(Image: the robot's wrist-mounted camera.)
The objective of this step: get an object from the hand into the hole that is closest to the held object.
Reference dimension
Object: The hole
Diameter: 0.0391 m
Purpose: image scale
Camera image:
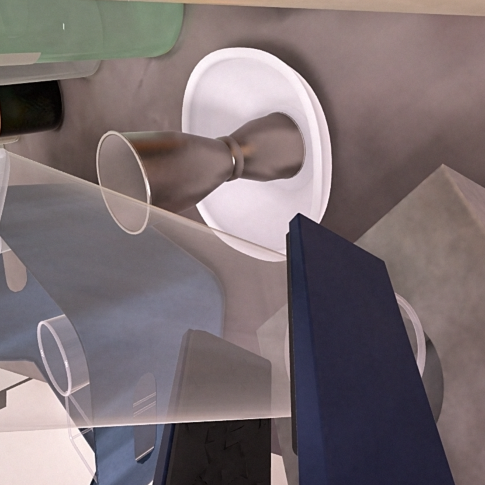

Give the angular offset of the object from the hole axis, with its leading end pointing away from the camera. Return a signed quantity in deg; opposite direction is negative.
0
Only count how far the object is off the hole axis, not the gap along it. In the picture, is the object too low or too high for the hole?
It's too high in the picture.
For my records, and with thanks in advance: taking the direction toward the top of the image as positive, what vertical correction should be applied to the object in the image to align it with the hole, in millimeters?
-8.3 mm
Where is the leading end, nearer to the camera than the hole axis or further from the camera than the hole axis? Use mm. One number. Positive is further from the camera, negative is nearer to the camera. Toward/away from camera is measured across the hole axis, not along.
-2.4
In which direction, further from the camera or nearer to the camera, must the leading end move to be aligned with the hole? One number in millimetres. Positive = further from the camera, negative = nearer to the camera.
2.4
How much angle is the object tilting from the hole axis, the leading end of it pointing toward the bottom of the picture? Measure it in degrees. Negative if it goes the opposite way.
-1
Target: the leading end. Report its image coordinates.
[377, 349]
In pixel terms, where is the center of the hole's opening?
[384, 382]
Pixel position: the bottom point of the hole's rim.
[377, 456]
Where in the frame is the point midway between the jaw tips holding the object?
[277, 303]
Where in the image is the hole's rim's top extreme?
[391, 313]
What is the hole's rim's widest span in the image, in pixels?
145 px
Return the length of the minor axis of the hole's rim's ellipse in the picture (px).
107 px
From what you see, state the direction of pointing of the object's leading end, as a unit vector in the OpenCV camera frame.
[0.77, 0.29, 0.57]
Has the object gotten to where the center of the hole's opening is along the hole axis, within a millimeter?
No
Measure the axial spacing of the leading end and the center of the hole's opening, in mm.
7.7 mm
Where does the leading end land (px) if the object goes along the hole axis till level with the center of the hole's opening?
[394, 353]
